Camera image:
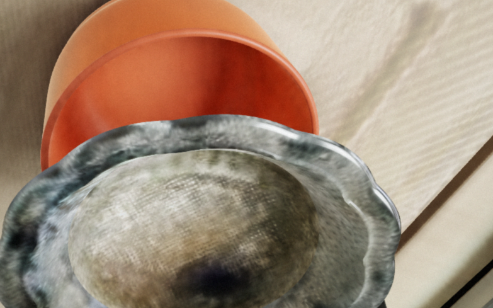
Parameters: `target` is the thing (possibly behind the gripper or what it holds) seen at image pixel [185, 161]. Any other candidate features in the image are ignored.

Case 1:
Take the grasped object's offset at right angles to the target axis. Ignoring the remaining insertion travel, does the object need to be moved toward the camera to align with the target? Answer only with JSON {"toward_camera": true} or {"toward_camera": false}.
{"toward_camera": true}
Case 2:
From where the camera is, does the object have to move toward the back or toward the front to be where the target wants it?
front
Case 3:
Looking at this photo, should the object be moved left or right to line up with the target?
It should be moved right.
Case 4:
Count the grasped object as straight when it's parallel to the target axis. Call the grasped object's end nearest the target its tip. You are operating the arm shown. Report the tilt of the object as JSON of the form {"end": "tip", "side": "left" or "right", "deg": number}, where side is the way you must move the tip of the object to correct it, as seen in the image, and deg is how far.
{"end": "tip", "side": "left", "deg": 7}
